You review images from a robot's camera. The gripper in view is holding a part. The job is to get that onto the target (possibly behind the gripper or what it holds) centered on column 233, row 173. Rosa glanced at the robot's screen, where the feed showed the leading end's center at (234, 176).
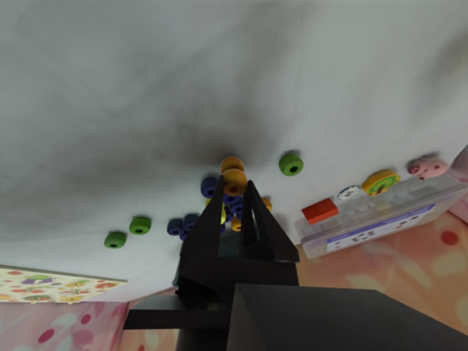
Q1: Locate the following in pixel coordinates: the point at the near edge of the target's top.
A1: (231, 165)
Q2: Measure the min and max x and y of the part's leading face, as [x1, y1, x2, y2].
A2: [222, 167, 245, 183]
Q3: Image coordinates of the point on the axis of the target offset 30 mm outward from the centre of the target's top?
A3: (238, 193)
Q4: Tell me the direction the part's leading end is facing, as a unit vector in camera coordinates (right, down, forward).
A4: [0.01, -0.75, 0.66]
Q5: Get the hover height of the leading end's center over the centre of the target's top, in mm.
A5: 8.3
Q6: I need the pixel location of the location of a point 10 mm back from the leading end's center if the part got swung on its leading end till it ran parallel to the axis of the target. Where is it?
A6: (235, 182)
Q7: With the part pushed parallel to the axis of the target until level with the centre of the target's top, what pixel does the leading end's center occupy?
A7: (232, 171)
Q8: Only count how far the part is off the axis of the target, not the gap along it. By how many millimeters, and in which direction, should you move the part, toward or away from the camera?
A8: 4.5 mm away from the camera
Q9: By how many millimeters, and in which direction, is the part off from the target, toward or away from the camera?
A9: 4.5 mm toward the camera
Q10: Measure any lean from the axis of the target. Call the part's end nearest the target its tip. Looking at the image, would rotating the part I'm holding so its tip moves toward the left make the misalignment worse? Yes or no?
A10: No
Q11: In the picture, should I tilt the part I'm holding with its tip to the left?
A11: Yes
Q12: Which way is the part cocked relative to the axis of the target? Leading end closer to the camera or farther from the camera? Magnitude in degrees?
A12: 3.7° closer
